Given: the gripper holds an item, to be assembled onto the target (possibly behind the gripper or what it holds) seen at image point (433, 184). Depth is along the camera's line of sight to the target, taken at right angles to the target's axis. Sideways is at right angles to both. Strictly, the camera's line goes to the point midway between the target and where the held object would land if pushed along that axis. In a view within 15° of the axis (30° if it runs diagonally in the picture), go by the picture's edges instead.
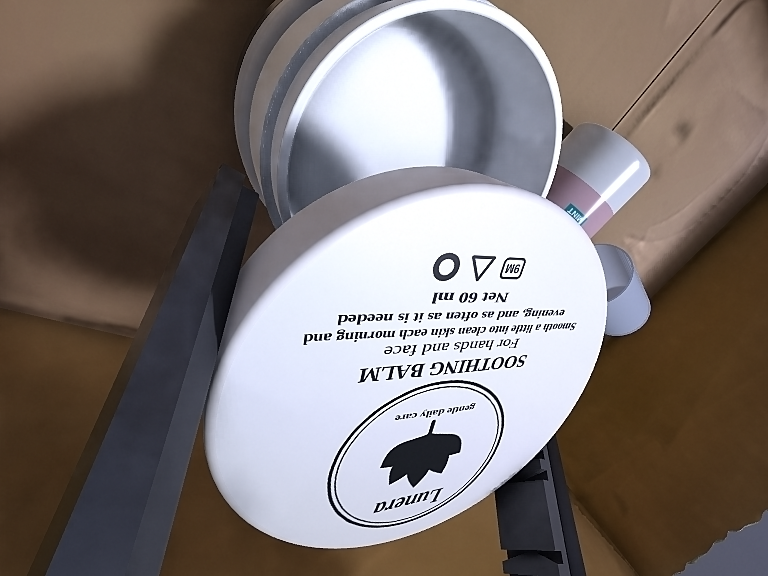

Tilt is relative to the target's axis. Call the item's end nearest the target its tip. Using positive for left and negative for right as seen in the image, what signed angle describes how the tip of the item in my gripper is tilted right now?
6°
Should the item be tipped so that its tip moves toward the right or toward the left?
Its tip should move toward the right.
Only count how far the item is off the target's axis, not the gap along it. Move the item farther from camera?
No
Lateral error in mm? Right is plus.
-25 mm
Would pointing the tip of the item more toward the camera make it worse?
No
